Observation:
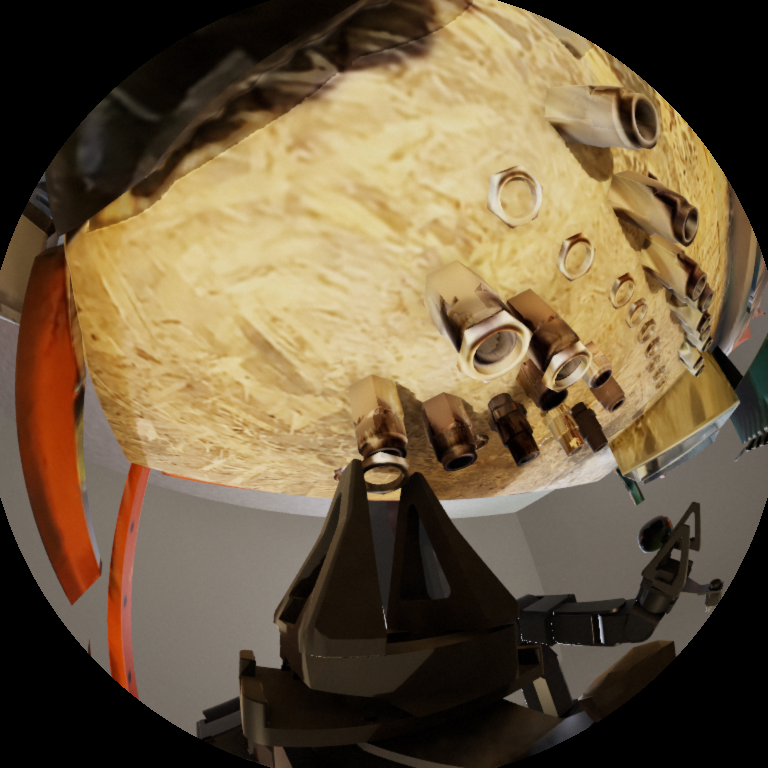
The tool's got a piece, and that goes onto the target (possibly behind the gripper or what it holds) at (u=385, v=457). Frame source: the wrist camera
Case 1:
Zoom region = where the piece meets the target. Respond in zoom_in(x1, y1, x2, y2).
zoom_in(330, 420, 440, 530)
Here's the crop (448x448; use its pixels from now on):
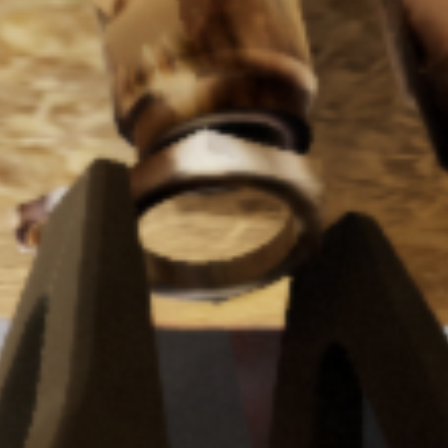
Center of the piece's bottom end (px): (210, 213)
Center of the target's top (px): (226, 153)
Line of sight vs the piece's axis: 52°
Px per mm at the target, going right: 8.4
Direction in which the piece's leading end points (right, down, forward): [-0.12, -0.55, 0.83]
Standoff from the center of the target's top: 7.6 mm
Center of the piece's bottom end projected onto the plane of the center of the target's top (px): (198, 156)
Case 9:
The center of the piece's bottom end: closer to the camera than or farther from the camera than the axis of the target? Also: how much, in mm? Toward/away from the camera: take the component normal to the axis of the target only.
0.5 mm closer
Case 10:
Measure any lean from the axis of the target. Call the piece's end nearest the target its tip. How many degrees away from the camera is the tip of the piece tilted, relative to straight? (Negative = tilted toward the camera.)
13°
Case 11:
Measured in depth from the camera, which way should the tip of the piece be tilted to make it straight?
Toward the camera
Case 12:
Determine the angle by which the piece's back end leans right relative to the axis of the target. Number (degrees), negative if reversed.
-2
